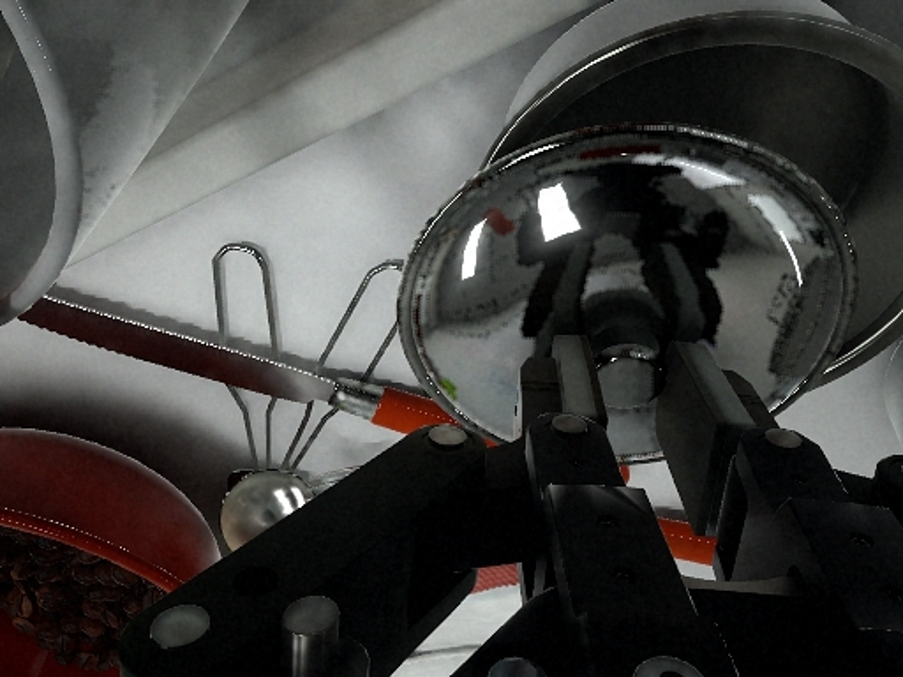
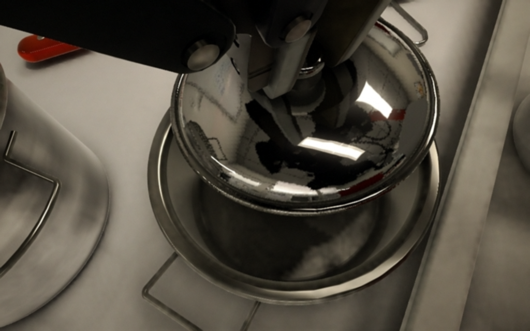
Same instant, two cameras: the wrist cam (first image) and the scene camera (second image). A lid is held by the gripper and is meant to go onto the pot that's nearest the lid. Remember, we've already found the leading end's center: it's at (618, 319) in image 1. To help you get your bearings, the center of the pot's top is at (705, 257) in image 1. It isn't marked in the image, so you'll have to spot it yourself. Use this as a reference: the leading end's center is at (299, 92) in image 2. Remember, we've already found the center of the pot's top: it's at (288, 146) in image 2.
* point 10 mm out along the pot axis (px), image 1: (712, 289)
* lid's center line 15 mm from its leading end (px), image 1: (624, 369)
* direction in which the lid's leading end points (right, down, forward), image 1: [0.06, -0.69, 0.72]
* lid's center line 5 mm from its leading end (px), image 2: (299, 82)
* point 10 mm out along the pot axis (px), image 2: (288, 130)
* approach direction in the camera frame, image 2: [0.07, 0.46, 0.88]
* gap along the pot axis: 2.6 mm
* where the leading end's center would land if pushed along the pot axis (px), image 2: (299, 96)
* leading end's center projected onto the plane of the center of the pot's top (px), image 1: (617, 311)
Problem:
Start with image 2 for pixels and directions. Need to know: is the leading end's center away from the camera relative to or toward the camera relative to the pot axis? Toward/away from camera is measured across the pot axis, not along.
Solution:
away
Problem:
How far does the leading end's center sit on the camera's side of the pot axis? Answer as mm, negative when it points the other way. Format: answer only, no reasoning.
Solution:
-21.9
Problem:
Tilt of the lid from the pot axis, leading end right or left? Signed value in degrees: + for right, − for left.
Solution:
1
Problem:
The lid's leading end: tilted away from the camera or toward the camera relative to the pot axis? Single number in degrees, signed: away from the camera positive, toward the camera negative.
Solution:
1
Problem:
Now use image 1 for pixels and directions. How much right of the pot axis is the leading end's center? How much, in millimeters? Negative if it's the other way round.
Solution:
-19.3
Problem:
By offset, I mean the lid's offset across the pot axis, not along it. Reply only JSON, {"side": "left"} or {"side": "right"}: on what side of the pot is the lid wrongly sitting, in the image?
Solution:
{"side": "left"}
